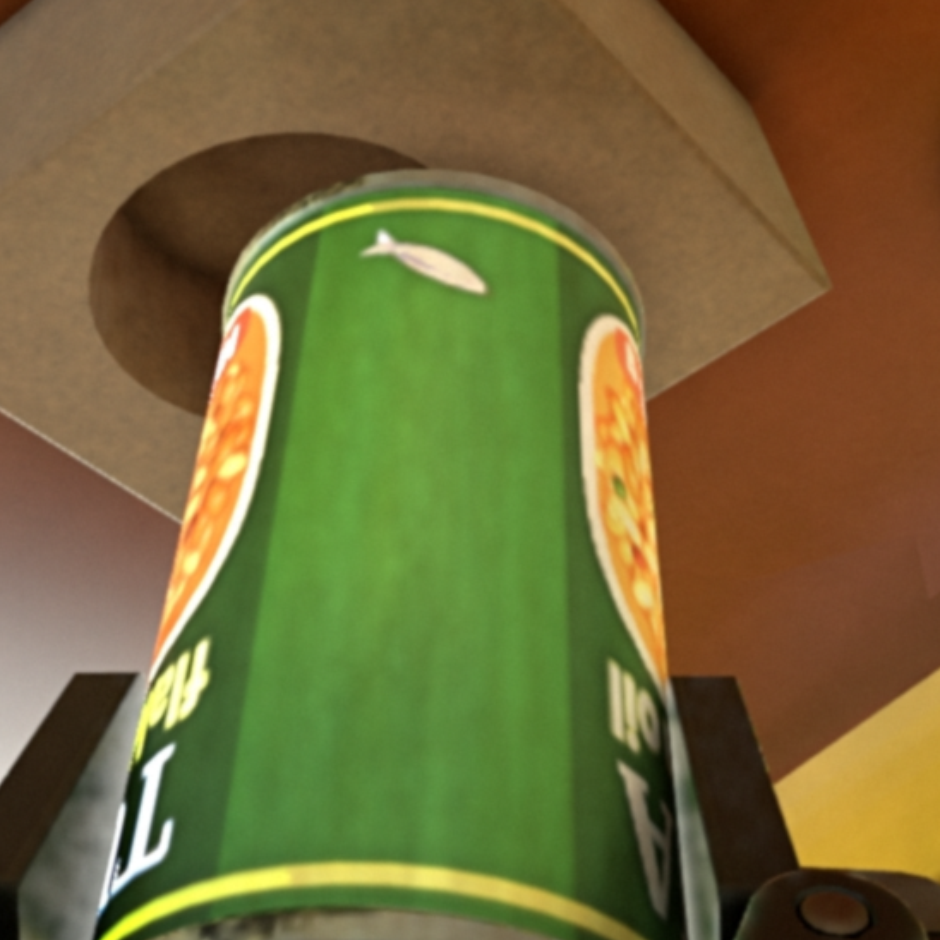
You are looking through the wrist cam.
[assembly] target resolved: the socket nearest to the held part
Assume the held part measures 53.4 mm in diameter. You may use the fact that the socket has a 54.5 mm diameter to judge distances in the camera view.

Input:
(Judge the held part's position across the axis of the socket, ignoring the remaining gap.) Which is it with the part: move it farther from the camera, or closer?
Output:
Move it farther from the camera, 3.6 mm.
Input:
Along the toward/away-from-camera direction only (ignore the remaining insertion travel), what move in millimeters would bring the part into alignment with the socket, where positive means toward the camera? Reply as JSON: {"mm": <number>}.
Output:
{"mm": -3.6}
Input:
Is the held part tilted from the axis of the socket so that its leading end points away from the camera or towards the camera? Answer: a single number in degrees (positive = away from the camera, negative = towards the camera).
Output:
0.0
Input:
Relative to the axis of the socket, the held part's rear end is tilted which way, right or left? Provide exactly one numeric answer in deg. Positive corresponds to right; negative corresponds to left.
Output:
-8.6
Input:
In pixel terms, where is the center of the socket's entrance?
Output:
[293, 292]
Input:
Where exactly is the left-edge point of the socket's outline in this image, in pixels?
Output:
[90, 312]
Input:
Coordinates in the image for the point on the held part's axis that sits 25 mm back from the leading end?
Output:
[423, 484]
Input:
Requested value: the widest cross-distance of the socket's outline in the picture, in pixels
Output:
405
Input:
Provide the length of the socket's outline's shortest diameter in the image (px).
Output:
295
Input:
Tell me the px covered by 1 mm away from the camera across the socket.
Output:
5.4
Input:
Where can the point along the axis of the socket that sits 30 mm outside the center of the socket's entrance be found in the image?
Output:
[300, 465]
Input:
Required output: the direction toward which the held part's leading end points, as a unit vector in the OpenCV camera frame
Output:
[0.04, -0.59, 0.81]
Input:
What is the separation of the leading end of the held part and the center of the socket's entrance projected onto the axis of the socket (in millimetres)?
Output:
13.1
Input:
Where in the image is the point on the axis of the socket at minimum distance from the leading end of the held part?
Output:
[296, 362]
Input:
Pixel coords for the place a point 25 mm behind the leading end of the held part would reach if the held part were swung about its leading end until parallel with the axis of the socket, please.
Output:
[456, 482]
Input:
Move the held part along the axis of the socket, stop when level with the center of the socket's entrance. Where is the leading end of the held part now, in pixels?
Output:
[424, 259]
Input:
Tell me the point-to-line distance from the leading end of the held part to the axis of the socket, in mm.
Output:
18.3
